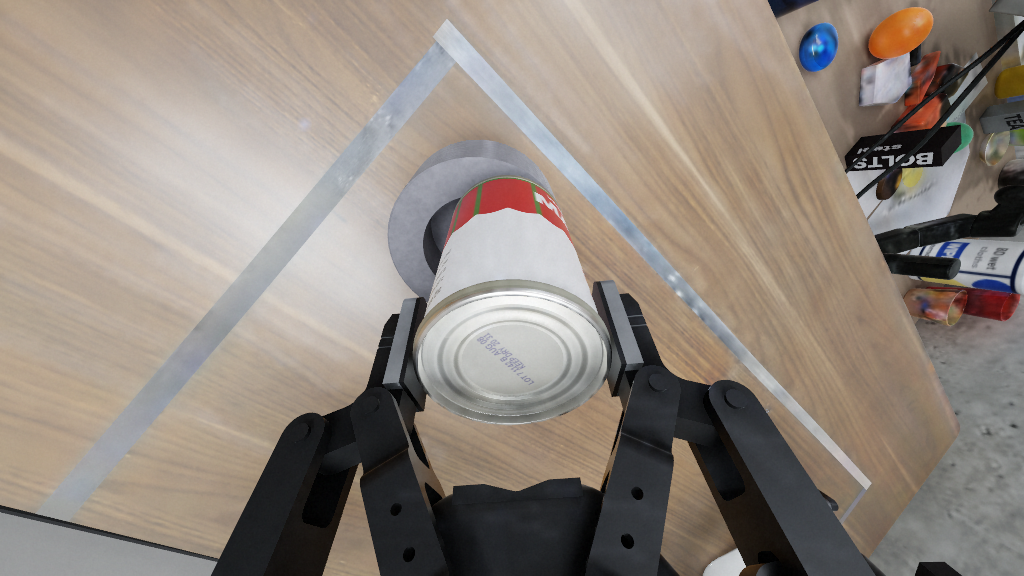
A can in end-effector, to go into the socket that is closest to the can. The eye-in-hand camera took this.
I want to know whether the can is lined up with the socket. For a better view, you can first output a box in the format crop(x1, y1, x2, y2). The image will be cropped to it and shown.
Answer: crop(340, 110, 670, 440)
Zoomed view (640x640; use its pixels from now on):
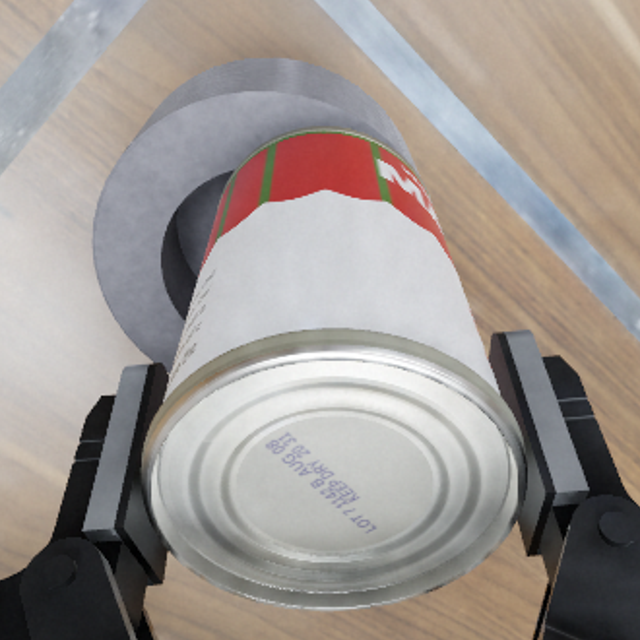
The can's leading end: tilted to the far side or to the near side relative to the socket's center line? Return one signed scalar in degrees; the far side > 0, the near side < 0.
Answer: -2
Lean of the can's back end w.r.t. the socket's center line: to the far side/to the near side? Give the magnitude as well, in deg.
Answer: far side, 2°
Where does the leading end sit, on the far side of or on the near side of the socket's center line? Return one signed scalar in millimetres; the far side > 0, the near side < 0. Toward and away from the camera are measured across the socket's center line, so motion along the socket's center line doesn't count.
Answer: -14
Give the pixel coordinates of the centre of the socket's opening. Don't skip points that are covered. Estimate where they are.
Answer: (269, 272)
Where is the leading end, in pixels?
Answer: (325, 236)
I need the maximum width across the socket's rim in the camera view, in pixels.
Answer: 216 px
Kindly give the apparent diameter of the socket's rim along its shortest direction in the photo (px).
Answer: 191 px
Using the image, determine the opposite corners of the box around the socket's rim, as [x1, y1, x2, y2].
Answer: [161, 166, 375, 359]
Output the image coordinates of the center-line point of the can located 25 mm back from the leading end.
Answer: (327, 279)
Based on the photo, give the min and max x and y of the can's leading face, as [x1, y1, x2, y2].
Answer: [215, 125, 435, 327]
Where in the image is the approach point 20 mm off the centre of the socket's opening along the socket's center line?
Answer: (265, 304)
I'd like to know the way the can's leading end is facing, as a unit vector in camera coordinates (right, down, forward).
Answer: [-0.03, -0.59, 0.81]
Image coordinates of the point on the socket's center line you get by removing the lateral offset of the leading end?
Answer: (268, 277)
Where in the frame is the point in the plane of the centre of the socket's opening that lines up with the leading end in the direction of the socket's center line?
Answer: (325, 232)
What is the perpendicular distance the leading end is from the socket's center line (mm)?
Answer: 22 mm
